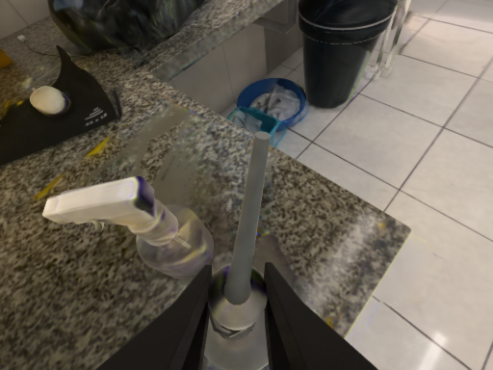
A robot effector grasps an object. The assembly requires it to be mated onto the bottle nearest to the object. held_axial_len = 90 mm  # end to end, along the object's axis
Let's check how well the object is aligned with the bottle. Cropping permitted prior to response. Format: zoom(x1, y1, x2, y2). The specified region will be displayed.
zoom(150, 230, 290, 370)
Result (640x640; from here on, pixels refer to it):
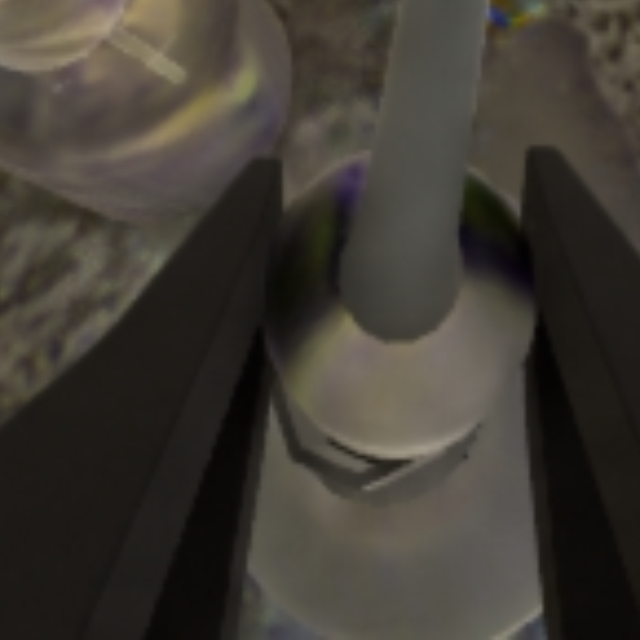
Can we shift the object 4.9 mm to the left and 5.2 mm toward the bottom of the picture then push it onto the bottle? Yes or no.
No. Swing the object's rear end 10 degrees to the left and 3 degrees toward the bottom of the picture, pivoting on its leading end. Then make that move, and slide it straight on.
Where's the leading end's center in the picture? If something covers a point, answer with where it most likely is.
[398, 317]
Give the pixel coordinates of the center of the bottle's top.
[358, 376]
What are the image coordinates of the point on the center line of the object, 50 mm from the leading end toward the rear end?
[403, 199]
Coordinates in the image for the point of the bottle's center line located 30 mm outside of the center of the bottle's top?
[288, 356]
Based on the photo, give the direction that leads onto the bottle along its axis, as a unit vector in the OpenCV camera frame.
[0.13, 0.51, 0.85]
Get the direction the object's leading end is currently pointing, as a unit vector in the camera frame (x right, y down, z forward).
[-0.04, 0.56, 0.83]
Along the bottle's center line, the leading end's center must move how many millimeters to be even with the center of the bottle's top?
Can't tell exactly when looking along the axis: roughly 0 to 7 mm. A look from the side would help.
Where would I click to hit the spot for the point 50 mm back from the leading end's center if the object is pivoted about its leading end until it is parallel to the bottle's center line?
[275, 239]
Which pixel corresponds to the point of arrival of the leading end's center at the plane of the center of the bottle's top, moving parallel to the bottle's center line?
[405, 321]
